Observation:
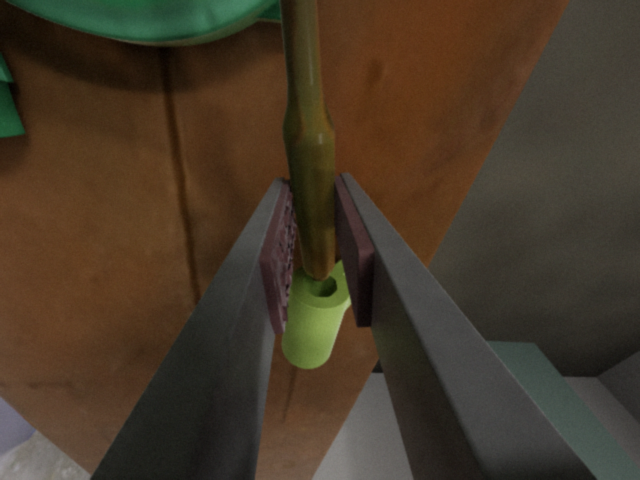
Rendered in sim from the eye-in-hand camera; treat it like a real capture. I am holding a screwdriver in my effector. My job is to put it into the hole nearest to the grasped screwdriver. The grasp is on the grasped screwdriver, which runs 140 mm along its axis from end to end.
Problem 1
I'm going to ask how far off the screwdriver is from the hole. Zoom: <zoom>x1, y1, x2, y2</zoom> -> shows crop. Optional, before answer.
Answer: <zoom>250, 200, 410, 360</zoom>
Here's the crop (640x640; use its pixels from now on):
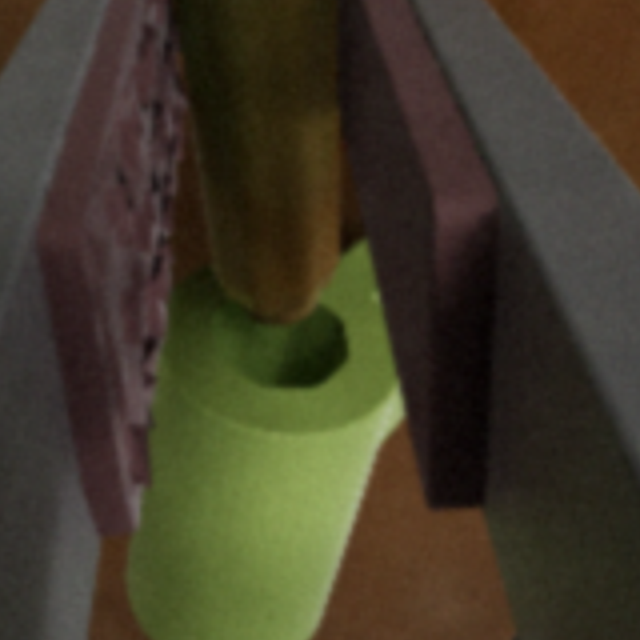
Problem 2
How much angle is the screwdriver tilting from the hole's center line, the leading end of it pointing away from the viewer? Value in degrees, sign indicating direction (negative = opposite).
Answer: 10
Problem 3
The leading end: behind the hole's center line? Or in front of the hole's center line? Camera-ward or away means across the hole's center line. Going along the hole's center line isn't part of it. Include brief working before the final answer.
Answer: Leading end at (279, 300), hole at (280, 335)
Gap along the axis ≈ 1.2 mm
Pushed straight in, it lands at (277, 307)
Its miss has a component of 27.1 px away from the viewer
Scale that way ≈ 5.79 px/mm
Offset = 27.1 / 5.79 = 4.7 mm
Answer: Behind
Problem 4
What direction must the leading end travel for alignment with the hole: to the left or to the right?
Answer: Right
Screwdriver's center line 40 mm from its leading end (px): (258, 36)
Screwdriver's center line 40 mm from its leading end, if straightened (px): (341, 7)
